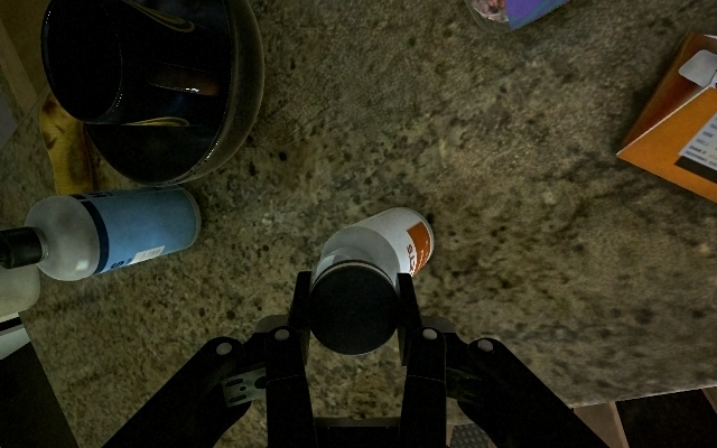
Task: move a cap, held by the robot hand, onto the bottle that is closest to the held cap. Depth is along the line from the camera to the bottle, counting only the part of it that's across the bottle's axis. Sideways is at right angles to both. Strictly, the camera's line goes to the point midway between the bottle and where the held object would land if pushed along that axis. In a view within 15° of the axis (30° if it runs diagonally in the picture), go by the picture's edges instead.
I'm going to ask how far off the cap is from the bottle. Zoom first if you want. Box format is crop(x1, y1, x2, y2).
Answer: crop(280, 180, 480, 380)
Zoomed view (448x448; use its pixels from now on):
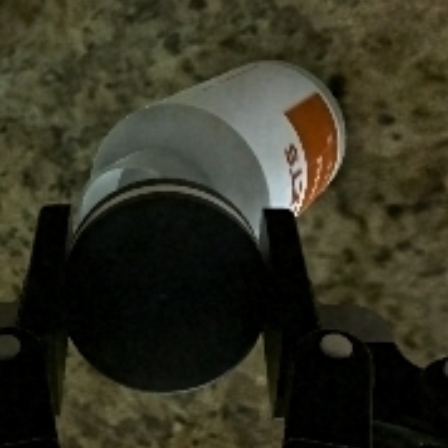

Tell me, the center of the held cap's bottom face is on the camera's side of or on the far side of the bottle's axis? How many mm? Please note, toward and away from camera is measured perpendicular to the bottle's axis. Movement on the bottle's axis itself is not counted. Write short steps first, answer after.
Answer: Leading end at [164, 270], bottle at [134, 228]
Gap along the axis ≈ 20.3 mm
Pushed straight on, it lands at [204, 237]
Its miss has a component of 50.9 px towards the camera
Scale that way ≈ 3.68 px/mm
Offset = 50.9 / 3.68 = 13.8 mm
Final answer: 13.8 mm to the camera's side

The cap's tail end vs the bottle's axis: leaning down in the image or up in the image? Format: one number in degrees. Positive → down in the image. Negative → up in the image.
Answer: 16

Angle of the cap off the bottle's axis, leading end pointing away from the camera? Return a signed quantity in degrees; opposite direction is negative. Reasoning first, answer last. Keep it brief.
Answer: Leading end at [164, 270]
10 mm back along its center line: [165, 290]
If it were straight, that would be at [142, 289]
The difference has a component of 14.7 px towards the camera
At about 4.26 px/mm, that's 14.7 / 4.26 = 3.5 mm
Its tail end leans asin(3.5 / 10) = 20° that way, so its leading end points away from the camera
Final answer: 20

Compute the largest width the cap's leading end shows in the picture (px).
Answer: 195

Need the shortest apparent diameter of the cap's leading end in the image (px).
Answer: 183

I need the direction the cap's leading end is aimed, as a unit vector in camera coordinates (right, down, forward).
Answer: [-0.02, -0.19, 0.98]

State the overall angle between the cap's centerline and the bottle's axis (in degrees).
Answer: 27
